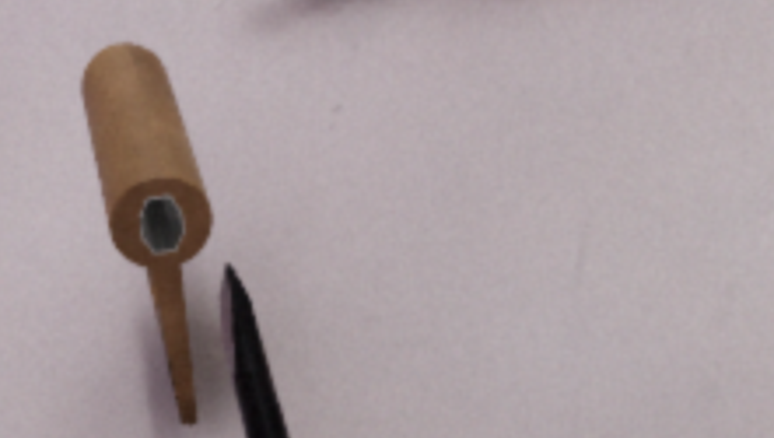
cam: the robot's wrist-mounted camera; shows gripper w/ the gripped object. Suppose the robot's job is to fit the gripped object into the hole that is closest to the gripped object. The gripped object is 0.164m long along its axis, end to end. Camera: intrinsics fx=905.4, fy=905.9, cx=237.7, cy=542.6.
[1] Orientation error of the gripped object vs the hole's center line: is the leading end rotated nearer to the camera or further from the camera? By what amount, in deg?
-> 4.3° further

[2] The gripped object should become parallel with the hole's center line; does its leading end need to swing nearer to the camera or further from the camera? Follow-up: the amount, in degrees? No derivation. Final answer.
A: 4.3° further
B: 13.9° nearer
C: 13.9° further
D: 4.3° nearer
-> D

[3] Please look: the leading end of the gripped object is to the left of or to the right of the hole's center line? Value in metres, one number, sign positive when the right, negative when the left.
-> +0.0064

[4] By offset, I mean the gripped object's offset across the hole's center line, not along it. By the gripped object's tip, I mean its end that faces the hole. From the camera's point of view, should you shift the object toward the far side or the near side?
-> The far side
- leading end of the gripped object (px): (225, 280)
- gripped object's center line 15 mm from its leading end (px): (244, 350)

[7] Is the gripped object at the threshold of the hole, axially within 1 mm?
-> no
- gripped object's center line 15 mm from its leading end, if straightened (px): (249, 356)
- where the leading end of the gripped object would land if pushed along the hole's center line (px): (189, 167)
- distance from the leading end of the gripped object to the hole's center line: 0.0102 m
